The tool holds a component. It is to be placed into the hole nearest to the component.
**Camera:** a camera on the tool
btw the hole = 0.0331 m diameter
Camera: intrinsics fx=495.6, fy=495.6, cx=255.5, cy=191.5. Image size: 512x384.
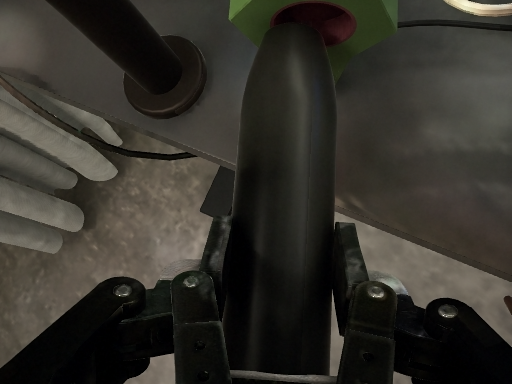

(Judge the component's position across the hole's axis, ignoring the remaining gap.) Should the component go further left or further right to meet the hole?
right

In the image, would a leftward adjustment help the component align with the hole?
No

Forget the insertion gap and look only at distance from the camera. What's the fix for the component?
Move it toward the camera.
